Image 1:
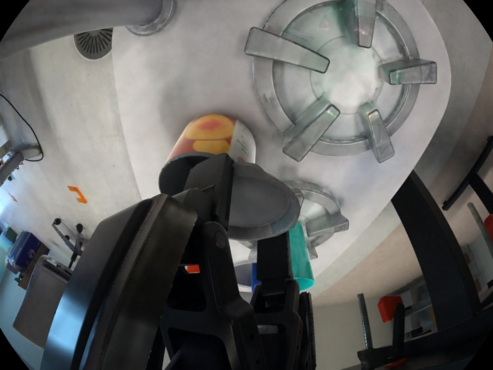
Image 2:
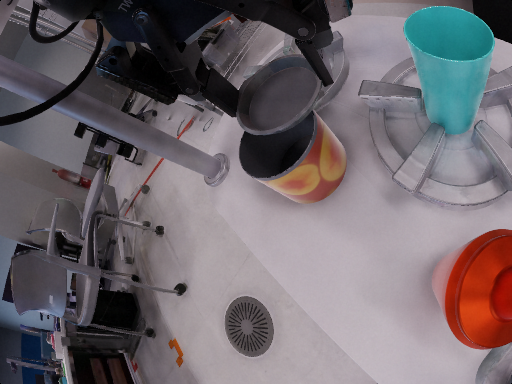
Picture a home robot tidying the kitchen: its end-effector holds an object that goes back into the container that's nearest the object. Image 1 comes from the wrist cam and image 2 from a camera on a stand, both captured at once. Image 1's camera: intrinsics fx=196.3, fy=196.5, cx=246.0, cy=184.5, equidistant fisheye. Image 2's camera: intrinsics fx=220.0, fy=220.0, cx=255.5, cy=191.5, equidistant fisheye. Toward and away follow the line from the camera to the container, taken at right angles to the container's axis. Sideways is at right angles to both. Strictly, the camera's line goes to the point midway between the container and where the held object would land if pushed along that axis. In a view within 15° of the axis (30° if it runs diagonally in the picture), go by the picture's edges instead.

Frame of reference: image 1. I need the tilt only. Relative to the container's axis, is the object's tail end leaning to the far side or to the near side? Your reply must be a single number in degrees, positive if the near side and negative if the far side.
-4
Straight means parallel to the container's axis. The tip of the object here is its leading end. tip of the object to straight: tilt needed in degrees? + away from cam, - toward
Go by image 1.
+4°
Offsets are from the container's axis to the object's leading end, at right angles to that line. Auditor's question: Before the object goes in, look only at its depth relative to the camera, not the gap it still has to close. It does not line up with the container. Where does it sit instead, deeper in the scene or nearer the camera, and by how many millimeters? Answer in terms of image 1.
Nearer the camera, 7.4 mm
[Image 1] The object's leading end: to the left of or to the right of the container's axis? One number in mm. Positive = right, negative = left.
+24.6
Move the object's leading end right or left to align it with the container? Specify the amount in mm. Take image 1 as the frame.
left, 24.6 mm
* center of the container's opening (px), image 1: (203, 195)
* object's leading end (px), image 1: (242, 202)
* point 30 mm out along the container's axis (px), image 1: (193, 234)
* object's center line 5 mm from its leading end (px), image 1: (242, 208)
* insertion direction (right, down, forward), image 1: [0.05, -0.68, 0.73]
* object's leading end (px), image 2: (282, 97)
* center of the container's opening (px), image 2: (272, 135)
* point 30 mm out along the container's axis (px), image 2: (242, 111)
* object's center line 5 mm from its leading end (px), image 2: (278, 93)
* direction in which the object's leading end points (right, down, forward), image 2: [0.60, 0.26, 0.75]
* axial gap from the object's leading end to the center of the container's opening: 6.4 mm
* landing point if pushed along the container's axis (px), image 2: (287, 103)
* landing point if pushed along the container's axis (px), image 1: (243, 194)
